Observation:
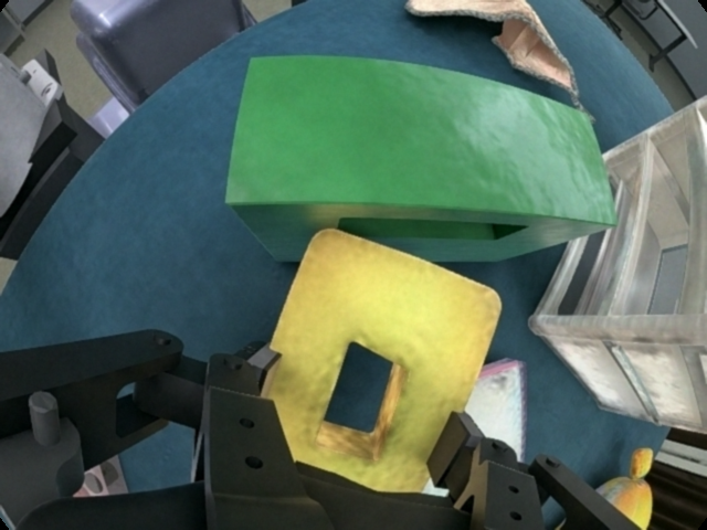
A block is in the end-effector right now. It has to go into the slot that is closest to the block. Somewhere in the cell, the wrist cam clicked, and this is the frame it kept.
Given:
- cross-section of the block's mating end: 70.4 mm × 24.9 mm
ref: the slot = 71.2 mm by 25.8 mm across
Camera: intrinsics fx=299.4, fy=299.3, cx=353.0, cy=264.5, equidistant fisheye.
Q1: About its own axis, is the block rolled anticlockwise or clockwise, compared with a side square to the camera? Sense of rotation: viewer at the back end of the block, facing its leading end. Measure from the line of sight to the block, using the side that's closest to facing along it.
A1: clockwise

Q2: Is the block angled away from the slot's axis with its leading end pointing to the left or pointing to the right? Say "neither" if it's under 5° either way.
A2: right

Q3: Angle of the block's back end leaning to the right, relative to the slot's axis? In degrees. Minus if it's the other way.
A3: -20.3

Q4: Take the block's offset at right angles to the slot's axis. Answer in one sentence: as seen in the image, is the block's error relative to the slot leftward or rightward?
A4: Its error is leftward.

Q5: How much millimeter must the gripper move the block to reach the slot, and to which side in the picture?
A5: 10.0 mm to the right

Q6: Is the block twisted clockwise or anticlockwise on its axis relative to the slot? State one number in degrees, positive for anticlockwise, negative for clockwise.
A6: 5.3
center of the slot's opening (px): (434, 230)
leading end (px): (408, 260)
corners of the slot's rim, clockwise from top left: (339, 217), (530, 226), (495, 240), (335, 236)
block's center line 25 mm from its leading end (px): (386, 326)
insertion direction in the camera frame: [-0.02, -0.99, 0.14]
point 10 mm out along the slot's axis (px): (436, 257)
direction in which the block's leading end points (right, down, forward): [0.33, -0.94, 0.09]
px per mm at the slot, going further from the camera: 0.7
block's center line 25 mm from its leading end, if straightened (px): (410, 329)
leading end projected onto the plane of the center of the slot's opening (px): (407, 231)
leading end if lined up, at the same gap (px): (436, 259)
